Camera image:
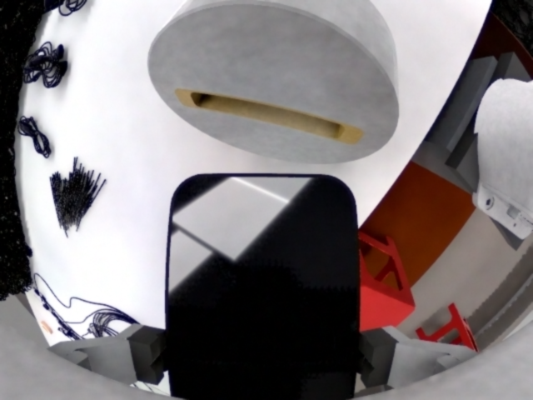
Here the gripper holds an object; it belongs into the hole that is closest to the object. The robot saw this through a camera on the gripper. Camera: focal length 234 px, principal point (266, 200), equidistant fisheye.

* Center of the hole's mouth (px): (264, 112)
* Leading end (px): (263, 175)
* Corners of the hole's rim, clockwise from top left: (188, 91), (347, 126), (338, 139), (195, 106)
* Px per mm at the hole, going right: 2.1
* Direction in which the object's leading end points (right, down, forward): [0.01, -0.96, 0.28]
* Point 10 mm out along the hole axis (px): (258, 130)
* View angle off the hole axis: 60°
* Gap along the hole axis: 31.8 mm
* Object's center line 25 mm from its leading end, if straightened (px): (245, 237)
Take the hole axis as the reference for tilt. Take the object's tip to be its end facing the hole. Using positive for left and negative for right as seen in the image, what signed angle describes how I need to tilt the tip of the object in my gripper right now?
-14°
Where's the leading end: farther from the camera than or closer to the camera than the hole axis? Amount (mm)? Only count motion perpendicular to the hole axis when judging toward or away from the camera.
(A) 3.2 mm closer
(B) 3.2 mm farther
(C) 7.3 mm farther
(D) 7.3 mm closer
D
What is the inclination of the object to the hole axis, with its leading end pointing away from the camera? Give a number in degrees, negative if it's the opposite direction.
8
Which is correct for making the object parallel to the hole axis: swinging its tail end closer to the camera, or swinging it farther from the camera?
Farther
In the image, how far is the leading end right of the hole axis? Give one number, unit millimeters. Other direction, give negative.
7.4
